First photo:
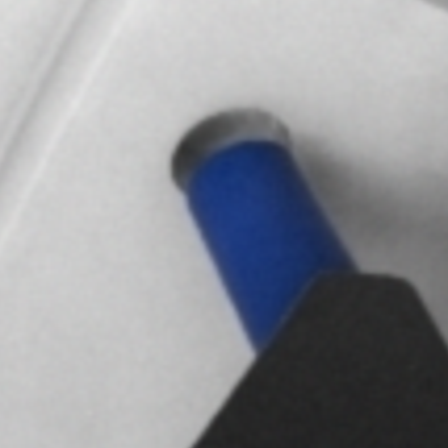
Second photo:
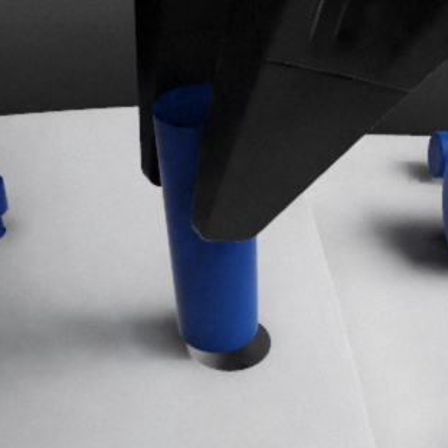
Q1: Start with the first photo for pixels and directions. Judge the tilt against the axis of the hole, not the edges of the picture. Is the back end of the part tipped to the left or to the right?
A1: right
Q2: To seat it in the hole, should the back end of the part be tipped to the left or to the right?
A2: left
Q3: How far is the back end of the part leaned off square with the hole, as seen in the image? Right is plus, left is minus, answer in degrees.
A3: 3.8°
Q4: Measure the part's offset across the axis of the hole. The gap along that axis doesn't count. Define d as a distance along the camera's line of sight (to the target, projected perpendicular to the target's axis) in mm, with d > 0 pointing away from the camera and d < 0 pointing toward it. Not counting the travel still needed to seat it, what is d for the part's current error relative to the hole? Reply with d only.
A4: 3
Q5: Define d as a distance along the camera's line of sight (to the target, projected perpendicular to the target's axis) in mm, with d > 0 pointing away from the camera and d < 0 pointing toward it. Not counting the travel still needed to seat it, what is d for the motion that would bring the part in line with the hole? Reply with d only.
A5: -3
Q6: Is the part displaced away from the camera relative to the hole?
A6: Yes
